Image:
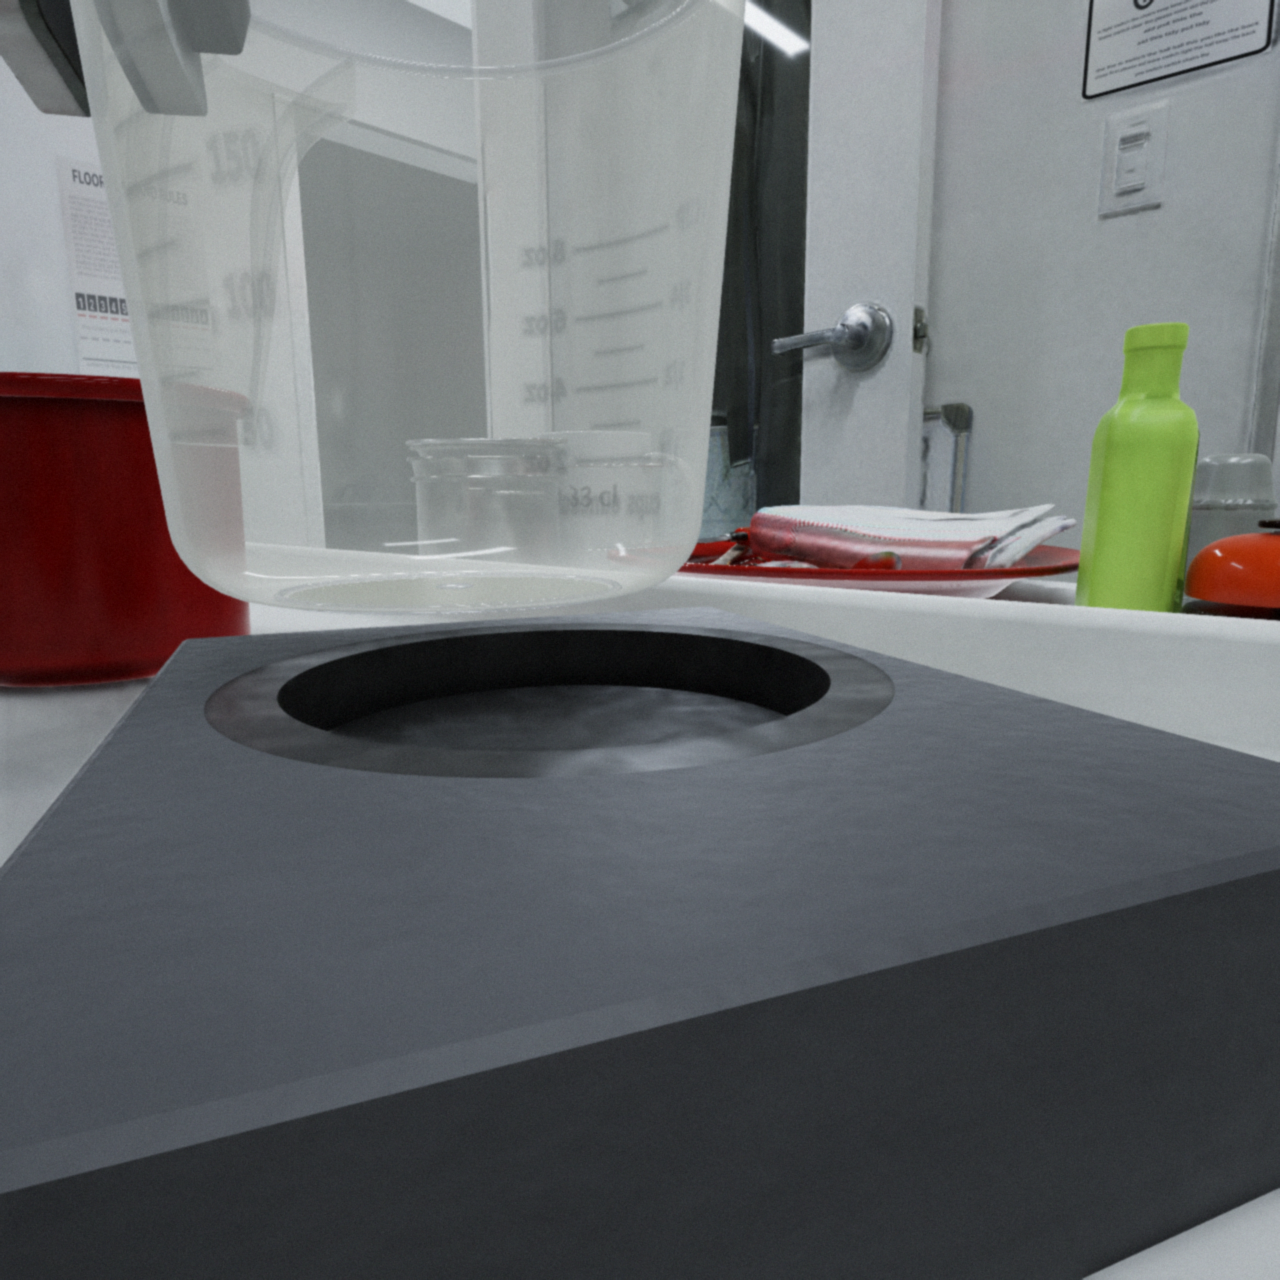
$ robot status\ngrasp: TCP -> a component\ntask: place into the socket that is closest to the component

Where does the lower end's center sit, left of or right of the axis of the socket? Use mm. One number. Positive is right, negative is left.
-14.3
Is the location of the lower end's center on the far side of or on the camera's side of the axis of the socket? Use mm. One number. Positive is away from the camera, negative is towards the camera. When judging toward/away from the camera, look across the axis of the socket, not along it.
4.1
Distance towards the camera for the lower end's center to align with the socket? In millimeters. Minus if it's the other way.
4.1
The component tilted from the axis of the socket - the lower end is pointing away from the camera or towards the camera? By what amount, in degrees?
Towards, 1°
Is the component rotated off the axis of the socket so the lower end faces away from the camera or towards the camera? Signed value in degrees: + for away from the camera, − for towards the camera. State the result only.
-1
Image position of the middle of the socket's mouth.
x=561, y=671
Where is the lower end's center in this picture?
x=455, y=593
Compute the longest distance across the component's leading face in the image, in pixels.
428 px
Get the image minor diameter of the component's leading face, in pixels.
44 px
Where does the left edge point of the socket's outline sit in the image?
x=285, y=682
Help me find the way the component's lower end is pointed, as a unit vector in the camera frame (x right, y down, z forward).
[0.01, 0.99, 0.16]
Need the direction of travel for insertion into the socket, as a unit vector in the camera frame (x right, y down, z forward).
[0.01, 0.99, 0.17]
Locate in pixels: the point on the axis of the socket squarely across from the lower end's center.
x=559, y=594
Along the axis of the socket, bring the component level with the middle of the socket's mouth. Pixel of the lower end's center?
x=458, y=669
